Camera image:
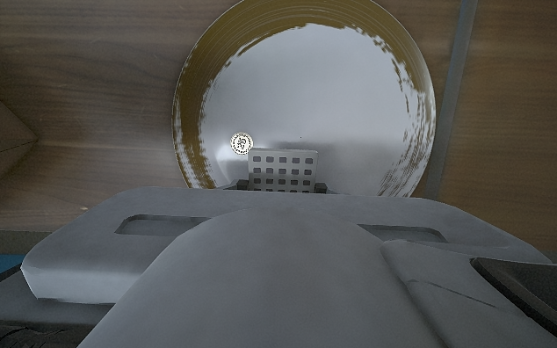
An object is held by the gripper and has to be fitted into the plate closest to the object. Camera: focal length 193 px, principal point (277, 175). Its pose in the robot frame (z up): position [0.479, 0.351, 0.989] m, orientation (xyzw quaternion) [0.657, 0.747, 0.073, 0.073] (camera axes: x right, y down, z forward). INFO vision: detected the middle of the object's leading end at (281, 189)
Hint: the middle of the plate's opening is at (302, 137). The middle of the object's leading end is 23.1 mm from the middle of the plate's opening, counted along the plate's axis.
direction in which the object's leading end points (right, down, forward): [0.03, -0.43, 0.90]
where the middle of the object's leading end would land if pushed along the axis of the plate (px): (281, 183)
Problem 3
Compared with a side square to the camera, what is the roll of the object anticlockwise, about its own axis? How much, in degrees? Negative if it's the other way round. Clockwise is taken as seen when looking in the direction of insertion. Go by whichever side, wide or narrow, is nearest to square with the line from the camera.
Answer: -1
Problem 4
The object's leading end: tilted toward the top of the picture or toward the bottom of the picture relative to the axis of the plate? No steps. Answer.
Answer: up
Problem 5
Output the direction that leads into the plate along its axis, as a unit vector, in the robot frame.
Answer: [0.00, 0.00, -1.00]
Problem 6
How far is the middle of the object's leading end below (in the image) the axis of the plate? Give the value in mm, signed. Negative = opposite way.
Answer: 47.7
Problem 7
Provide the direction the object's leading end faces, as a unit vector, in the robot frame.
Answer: [-0.23, -0.01, -0.97]
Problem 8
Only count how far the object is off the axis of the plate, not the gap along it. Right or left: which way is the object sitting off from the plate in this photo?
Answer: left
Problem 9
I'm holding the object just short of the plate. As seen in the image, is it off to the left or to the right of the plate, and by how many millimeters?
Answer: To the left, 20.7 mm
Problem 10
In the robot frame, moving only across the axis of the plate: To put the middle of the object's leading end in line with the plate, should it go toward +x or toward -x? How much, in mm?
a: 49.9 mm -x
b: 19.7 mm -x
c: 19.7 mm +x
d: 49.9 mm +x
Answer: a
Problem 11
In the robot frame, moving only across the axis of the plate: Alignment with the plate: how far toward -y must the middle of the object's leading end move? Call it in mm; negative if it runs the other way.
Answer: -14.5
